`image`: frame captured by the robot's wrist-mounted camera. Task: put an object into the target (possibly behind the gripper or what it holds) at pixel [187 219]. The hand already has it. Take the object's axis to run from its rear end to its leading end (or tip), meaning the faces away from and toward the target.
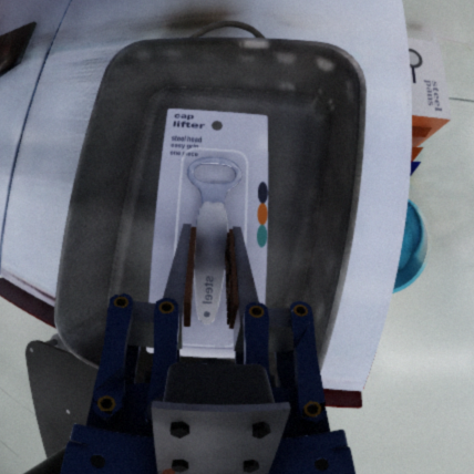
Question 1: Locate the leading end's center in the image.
[211, 228]

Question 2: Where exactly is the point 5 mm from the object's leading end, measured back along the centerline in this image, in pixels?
[211, 227]

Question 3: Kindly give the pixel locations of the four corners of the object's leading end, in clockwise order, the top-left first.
[167, 108], [267, 115], [261, 357], [146, 352]

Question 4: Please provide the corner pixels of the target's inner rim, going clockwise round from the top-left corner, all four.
[116, 45], [360, 50], [293, 430], [54, 341]

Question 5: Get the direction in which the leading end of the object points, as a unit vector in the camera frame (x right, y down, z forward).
[-0.05, 0.32, 0.95]

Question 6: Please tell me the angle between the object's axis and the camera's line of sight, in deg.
7 degrees

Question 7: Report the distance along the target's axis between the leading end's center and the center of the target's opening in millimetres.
31 mm

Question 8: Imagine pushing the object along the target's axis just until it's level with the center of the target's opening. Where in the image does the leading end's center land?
[223, 229]

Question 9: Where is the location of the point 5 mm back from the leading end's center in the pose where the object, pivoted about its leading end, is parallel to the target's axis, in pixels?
[208, 228]

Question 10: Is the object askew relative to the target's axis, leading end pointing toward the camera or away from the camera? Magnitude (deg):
away, 18 degrees

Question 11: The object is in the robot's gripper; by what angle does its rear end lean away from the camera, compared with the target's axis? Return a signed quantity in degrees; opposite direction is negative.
-18

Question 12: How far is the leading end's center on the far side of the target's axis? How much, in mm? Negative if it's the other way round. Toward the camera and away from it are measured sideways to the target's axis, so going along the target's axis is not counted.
-28

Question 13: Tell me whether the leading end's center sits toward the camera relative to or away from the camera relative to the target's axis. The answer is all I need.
toward

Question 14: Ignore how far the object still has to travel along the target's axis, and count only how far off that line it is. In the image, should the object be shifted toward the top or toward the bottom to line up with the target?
Toward the top

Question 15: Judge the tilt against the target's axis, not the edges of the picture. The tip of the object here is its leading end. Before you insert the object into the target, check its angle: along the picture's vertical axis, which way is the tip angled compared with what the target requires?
Down

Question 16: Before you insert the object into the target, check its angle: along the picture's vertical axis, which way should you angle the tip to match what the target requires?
Up

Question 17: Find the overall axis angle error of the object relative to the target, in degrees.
20 degrees
